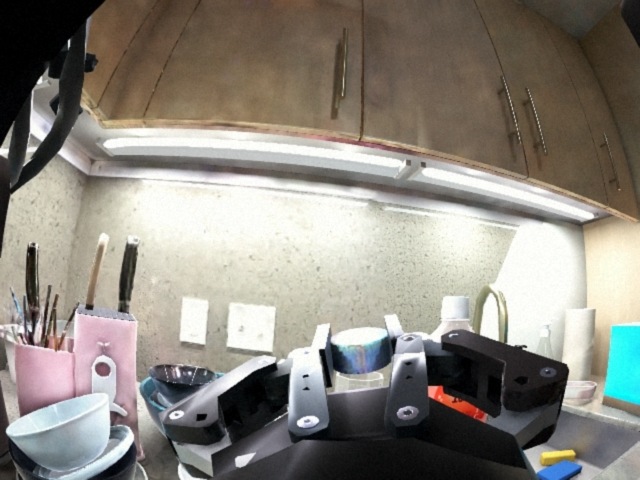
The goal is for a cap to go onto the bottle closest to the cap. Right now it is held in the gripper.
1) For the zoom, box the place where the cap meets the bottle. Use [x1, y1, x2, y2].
[320, 310, 420, 410]
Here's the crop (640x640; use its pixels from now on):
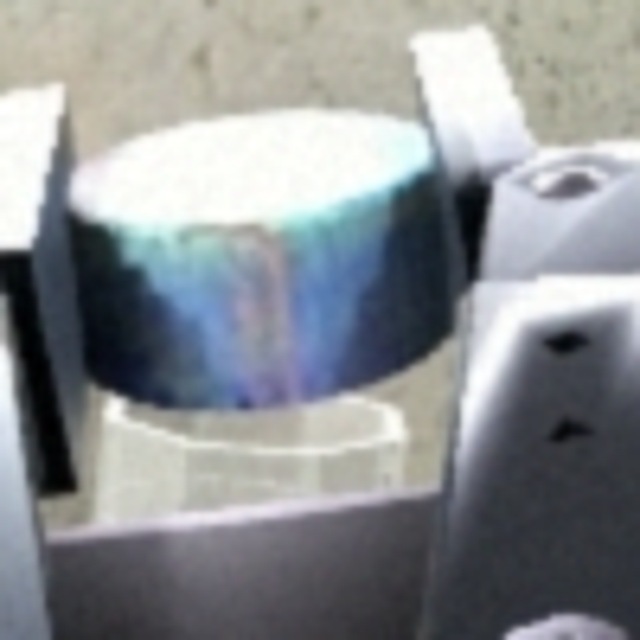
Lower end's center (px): (267, 333)
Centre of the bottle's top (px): (255, 414)
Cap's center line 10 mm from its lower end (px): (254, 228)
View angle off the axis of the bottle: 76°
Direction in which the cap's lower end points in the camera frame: [0.14, 0.99, -0.04]
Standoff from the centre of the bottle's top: 8.2 mm
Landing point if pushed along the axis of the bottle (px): (258, 423)
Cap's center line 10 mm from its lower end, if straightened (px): (277, 222)

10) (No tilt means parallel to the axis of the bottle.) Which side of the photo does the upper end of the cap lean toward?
The left.

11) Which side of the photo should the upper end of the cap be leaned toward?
The right.

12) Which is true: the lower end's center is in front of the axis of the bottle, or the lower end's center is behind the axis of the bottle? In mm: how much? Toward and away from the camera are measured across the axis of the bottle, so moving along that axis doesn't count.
Hard to tell from this view: probably between 8.0 mm in front and 3.0 mm behind. A closer look or another angle would help.

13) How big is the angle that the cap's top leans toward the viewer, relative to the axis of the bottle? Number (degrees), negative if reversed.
+11
